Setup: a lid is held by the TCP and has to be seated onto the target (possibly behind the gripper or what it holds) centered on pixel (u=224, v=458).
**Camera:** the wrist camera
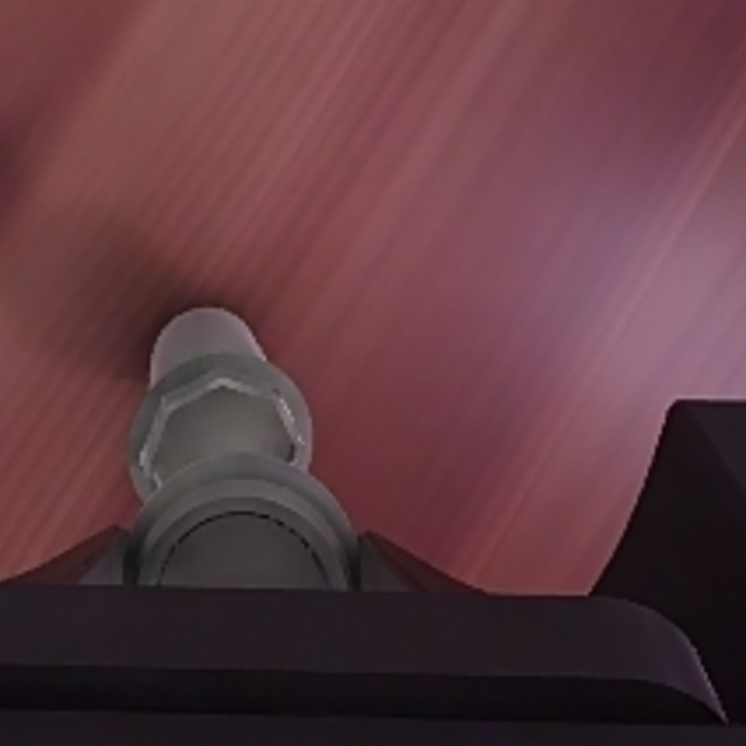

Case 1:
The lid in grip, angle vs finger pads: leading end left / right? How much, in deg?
Unclear from this view: probably between 31 degrees left and 18 degrees right. I'd look again from closer, or from another side.

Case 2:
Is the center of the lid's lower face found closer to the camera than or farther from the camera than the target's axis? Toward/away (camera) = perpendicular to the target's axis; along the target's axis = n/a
Closer

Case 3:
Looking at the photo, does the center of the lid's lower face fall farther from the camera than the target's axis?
No

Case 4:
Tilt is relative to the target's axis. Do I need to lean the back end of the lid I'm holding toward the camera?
No.
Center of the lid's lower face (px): (242, 577)
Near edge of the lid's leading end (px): (219, 453)
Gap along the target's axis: 32.8 mm
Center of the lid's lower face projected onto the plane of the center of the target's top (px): (217, 449)
